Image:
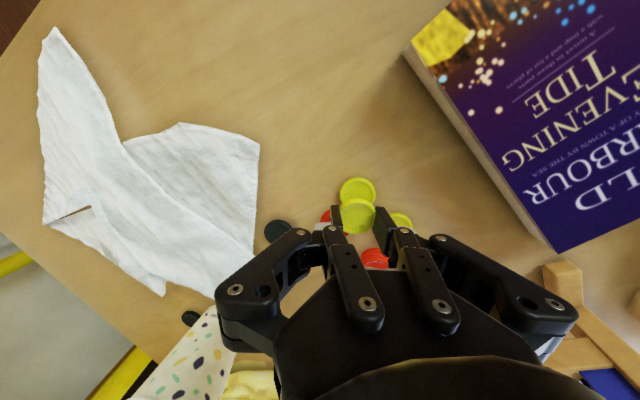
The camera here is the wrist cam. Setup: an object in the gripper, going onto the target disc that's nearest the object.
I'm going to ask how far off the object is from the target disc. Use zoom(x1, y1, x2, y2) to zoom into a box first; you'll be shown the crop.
zoom(310, 140, 410, 240)
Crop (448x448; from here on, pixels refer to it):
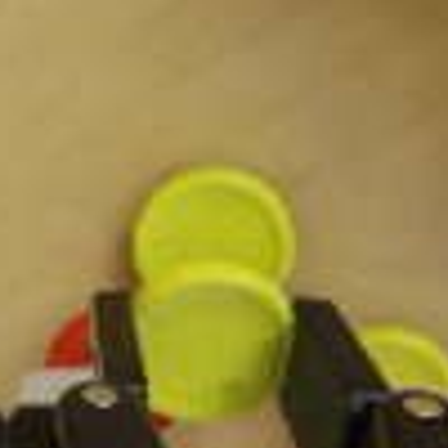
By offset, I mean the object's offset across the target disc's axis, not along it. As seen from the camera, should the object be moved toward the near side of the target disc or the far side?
near
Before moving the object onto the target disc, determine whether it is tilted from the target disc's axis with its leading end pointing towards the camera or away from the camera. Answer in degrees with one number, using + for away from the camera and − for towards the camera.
-6
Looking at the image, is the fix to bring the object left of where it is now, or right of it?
The fix is to bring it right.
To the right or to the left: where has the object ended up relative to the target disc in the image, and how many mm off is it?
To the left, 1.7 mm
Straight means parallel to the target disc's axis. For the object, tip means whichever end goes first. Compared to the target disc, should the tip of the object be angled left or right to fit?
Right.
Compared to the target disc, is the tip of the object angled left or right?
Left.
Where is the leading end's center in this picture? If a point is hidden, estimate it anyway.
(204, 335)
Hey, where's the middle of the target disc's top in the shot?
(211, 251)
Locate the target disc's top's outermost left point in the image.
(131, 253)
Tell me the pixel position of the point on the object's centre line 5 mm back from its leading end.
(207, 351)
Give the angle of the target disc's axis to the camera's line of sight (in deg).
24 deg
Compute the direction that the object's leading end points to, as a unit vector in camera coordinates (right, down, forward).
[0.02, -0.51, 0.86]
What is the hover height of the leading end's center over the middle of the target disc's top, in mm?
22.4 mm
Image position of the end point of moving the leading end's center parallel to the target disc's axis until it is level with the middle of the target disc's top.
(203, 282)
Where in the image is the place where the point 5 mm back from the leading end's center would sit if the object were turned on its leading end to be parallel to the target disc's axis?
(204, 349)
